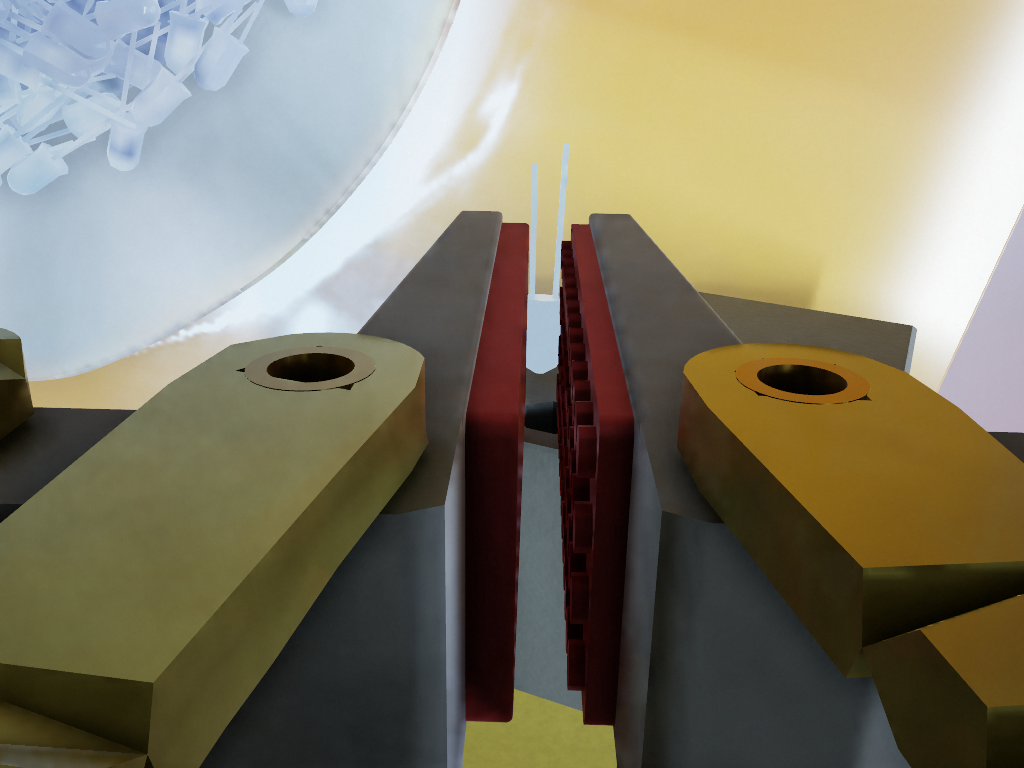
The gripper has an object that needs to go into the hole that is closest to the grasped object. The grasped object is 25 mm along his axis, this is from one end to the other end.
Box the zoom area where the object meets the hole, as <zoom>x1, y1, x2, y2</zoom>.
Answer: <zoom>300, 50, 830, 580</zoom>
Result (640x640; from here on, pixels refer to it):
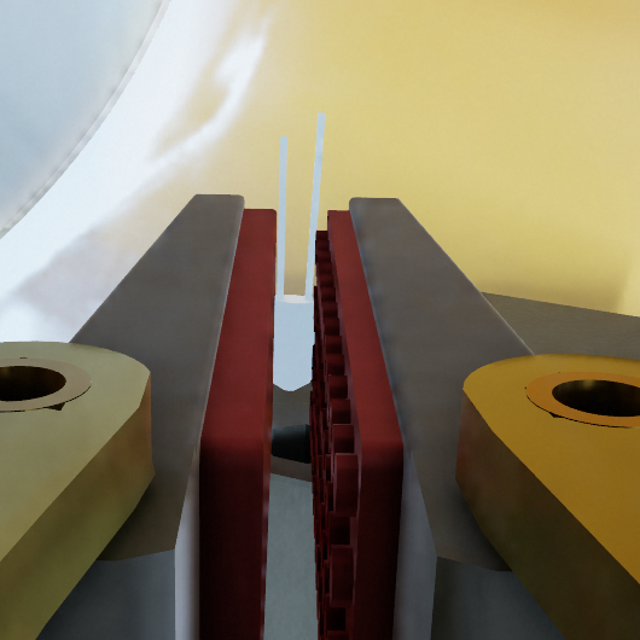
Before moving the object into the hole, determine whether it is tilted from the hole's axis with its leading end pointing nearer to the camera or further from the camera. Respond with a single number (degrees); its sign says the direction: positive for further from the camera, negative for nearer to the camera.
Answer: -11
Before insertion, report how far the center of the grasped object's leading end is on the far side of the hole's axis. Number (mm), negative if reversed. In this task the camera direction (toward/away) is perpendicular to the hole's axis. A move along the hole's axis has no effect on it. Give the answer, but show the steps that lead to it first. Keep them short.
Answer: Leading end at (289, 389), hole at (306, 443)
Gap along the axis ≈ 8.4 mm
Pushed straight in, it lands at (285, 470)
Its miss has a component of 28.1 px nearer to the camera
Scale that way ≈ 4.4 px/mm
Offset = 28.1 / 4.4 = 6.4 mm
Final answer: -6.4
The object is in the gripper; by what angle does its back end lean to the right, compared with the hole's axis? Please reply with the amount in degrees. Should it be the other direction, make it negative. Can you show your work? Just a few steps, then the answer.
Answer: Leading end at (289, 389)
20 mm back along its center line: (301, 172)
If it were straight, that would be at (299, 177)
The difference has a component of 1.3 px to the right
At about 11.32 px/mm, that's 1.3 / 11.32 = 0.1 mm
Its back end leans asin(0.1 / 20) = 0° that way
Final answer: 0
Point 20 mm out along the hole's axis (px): (317, 252)
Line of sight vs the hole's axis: 65°
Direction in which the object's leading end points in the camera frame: [-0.05, 0.97, 0.22]
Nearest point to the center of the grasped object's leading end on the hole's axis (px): (310, 365)
